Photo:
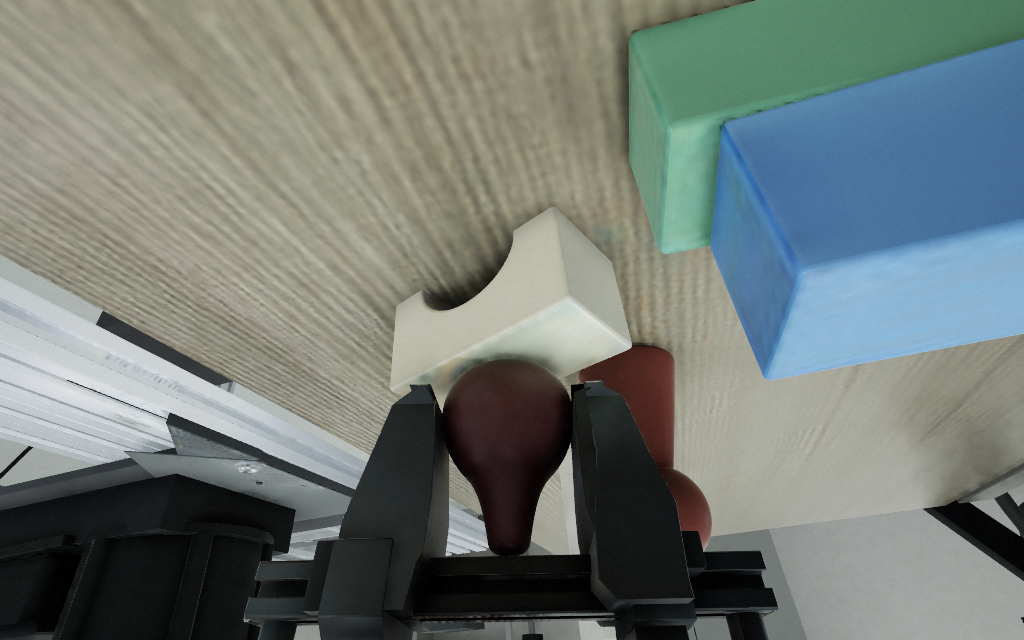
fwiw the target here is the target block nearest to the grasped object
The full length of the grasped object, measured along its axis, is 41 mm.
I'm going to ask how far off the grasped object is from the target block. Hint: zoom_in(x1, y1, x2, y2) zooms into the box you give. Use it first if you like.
zoom_in(370, 70, 840, 540)
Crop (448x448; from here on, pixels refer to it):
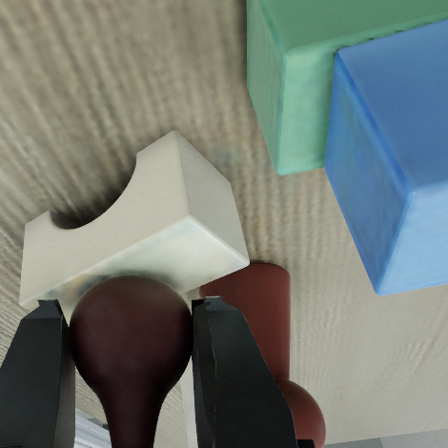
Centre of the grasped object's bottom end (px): (131, 305)
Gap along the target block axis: 4 mm
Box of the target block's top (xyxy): [16, 217, 252, 334]
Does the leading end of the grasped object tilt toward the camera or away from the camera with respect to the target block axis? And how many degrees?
Away, 7°
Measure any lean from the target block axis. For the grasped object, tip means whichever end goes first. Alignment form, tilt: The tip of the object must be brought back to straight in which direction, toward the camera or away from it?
The tip must be brought back 7° toward the camera.
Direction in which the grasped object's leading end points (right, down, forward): [-0.01, -0.75, 0.66]
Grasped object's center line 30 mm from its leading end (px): (132, 413)
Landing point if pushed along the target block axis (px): (130, 292)
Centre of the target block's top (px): (130, 287)
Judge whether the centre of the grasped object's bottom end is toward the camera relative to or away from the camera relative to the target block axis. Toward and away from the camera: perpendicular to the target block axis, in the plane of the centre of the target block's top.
Away
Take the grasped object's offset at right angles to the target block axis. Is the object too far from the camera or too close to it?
Too far from the camera, by 3 mm.
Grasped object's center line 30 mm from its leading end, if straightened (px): (139, 417)
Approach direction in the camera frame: [-0.07, -0.82, 0.57]
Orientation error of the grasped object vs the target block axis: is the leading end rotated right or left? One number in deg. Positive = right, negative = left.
3
